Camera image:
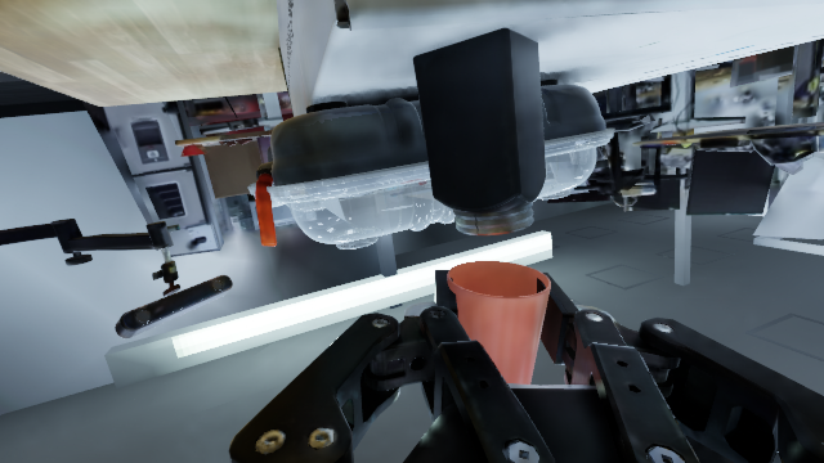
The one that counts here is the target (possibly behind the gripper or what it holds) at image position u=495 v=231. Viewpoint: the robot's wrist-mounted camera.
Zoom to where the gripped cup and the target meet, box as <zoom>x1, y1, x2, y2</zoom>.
<zoom>410, 200, 600, 390</zoom>
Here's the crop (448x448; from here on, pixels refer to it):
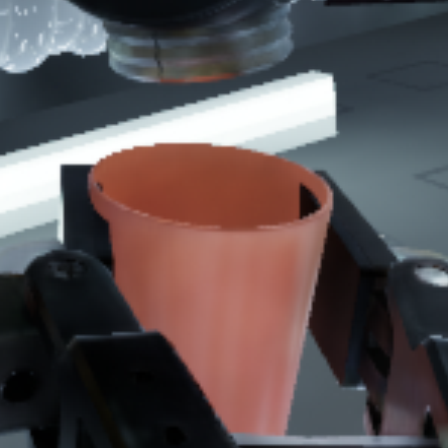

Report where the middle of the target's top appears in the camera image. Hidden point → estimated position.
x=202, y=73

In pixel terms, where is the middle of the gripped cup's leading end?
x=207, y=177

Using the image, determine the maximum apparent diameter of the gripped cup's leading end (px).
246

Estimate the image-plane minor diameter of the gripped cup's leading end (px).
83

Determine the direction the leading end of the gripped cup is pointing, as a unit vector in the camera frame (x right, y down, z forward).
[0.00, -0.97, -0.23]

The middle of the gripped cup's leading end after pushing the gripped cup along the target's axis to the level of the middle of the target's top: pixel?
x=198, y=81

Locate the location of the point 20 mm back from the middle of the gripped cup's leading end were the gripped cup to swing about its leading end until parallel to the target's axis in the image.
x=218, y=285

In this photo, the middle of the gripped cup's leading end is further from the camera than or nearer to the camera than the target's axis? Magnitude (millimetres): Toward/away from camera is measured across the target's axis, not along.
5.4 mm nearer

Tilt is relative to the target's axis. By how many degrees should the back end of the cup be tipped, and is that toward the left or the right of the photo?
8°, toward the right.

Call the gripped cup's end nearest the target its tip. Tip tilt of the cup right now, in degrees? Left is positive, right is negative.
-8°

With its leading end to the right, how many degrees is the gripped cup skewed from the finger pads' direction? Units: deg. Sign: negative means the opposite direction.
-1
